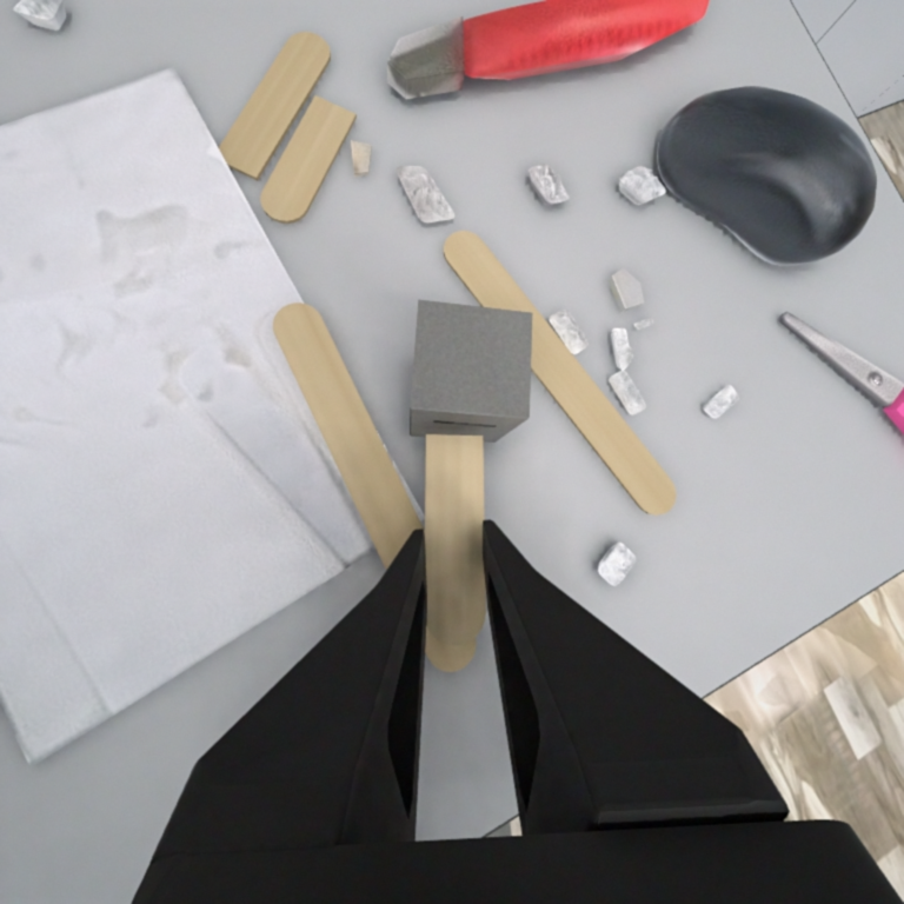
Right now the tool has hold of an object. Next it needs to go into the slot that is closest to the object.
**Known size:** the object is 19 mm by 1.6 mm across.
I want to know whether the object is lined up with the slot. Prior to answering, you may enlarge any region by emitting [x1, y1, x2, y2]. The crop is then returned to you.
[310, 350, 650, 690]
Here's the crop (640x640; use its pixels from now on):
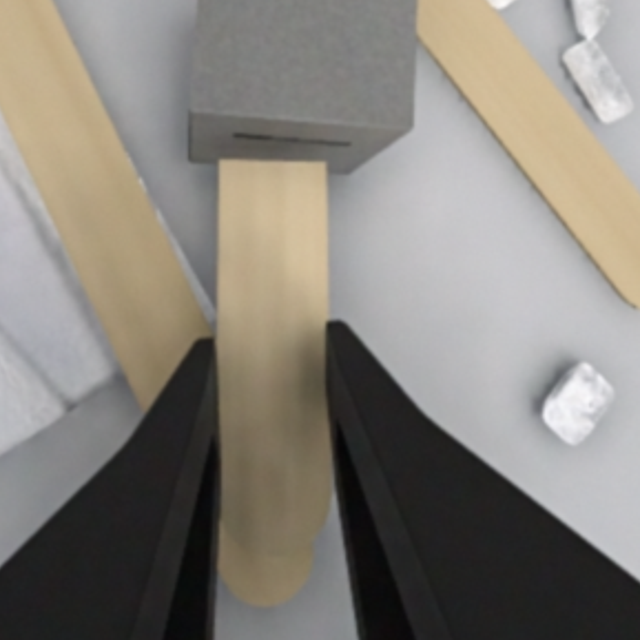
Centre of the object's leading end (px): (272, 162)
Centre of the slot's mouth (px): (292, 140)
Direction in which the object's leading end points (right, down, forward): [0.00, -0.98, 0.17]
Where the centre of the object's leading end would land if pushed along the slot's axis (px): (273, 142)
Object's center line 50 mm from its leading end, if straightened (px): (255, 455)
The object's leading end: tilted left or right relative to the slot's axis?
Left
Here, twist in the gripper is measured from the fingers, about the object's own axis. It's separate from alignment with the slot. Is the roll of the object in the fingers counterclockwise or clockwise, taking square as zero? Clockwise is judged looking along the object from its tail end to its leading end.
Clockwise
